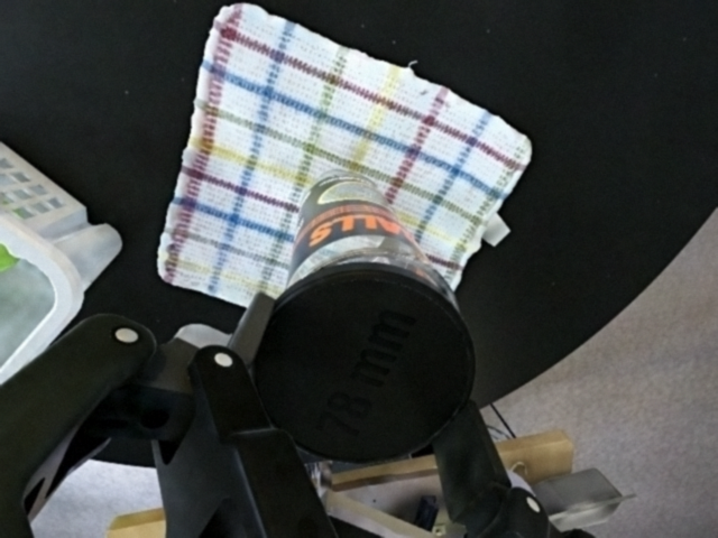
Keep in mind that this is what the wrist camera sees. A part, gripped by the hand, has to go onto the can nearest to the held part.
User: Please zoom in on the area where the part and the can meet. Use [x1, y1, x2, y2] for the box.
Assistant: [130, 150, 490, 510]
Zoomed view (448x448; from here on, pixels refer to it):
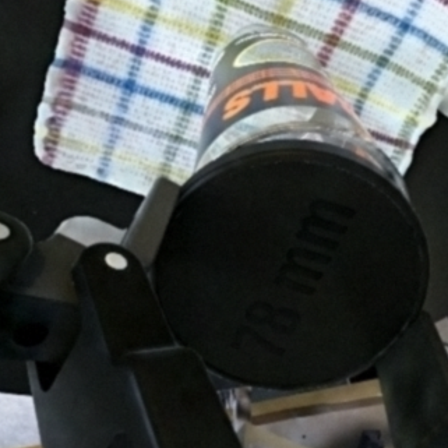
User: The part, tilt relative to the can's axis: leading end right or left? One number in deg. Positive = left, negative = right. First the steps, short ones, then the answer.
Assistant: Leading end at (289, 265)
10 mm back along its center line: (290, 285)
If it were straight, that would be at (292, 287)
The difference has a component of 1.8 px left
At about 3.63 px/mm, that's 1.8 / 3.63 = 0.5 mm
Its rear end leans asin(0.5 / 10) = 3° that way, so its leading end points right
Answer: -3
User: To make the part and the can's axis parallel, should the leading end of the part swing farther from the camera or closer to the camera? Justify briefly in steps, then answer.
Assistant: Leading end at (289, 265)
10 mm back along its center line: (290, 285)
If it were straight, that would be at (292, 287)
The difference has a component of 2.0 px closer to the camera
At about 2.89 px/mm, that's 2.0 / 2.89 = 0.7 mm
Its rear end leans asin(0.7 / 10) = 4° that way, so its leading end points farther from the camera
Answer: closer
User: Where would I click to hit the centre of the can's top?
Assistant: (299, 231)
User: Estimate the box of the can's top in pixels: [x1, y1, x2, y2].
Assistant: [183, 124, 409, 321]
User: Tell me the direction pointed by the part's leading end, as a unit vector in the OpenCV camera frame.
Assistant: [-0.03, -0.34, 0.94]
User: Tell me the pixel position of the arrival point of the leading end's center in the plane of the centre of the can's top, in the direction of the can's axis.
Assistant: (284, 234)
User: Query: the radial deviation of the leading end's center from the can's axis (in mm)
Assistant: 5.0 mm
